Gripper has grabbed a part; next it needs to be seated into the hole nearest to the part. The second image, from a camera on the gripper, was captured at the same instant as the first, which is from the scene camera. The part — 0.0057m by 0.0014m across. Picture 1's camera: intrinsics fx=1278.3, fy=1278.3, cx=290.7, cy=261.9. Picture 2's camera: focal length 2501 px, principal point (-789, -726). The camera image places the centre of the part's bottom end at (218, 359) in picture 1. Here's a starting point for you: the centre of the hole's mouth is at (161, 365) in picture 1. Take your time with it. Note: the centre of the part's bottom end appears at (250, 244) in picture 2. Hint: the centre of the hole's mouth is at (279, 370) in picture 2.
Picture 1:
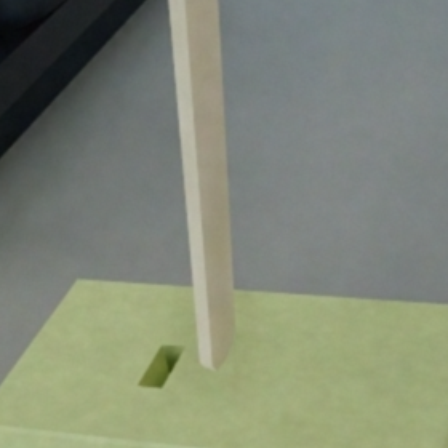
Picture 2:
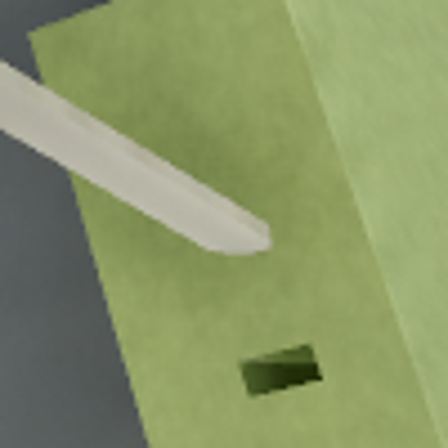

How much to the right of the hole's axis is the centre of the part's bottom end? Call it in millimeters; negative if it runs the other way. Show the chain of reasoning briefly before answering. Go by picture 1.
Leading end at (218, 359), hole at (161, 365)
Gap along the axis ≈ 5.2 mm
Pushed straight in, it lands at (227, 397)
Its miss has a component of 56.2 px right
Scale that way ≈ 9.23 px/mm
Offset = 56.2 / 9.23 = 6.1 mm
Answer: 6.1
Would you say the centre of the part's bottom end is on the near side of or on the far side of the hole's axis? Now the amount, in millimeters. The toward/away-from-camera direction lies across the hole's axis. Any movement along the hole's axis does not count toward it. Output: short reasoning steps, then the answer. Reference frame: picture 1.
Picture 1: leading end at (218, 359), hole at (161, 365)
Picture 2: leading end at (250, 244), hole at (279, 370)
Let g be the gap along the axis, d the offset away from picture 1's camera, and s the offset to the right in picture 1
s ≈ 6.1 mm
In picture 1 it looks -0.9 mm out along the axis: 0.8 g + 0.61 d - 0.02 s = -0.9
In picture 2 it looks -10.0 mm across the axis (down is positive): 0.68 d - 0.73 s = -10.0
Solving: g = 5.2 mm, d = -8.2 mm
Answer: Near side, 8.2 mm
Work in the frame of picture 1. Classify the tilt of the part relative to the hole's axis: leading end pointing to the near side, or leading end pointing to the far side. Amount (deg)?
Far side, 13 deg
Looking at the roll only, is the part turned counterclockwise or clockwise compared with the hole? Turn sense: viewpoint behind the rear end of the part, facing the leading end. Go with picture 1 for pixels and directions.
Clockwise
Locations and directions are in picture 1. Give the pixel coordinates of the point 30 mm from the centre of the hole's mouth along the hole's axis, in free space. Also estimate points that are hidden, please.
(100, 130)
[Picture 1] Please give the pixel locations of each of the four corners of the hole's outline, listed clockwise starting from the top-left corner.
(162, 344), (185, 346), (161, 388), (137, 385)
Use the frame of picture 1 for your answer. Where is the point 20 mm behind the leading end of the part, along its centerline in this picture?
(209, 221)
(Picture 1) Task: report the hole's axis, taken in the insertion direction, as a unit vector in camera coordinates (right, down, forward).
[0.14, 0.82, 0.56]
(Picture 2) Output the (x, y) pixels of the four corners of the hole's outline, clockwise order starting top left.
(237, 361), (310, 343), (322, 380), (249, 398)
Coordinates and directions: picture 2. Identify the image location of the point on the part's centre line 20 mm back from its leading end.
(137, 177)
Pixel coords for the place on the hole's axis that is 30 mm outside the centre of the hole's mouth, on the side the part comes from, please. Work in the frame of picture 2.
(77, 364)
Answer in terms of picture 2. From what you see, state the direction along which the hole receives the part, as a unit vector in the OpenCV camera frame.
[0.78, 0.26, 0.56]
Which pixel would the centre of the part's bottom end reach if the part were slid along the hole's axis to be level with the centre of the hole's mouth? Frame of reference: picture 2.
(283, 247)
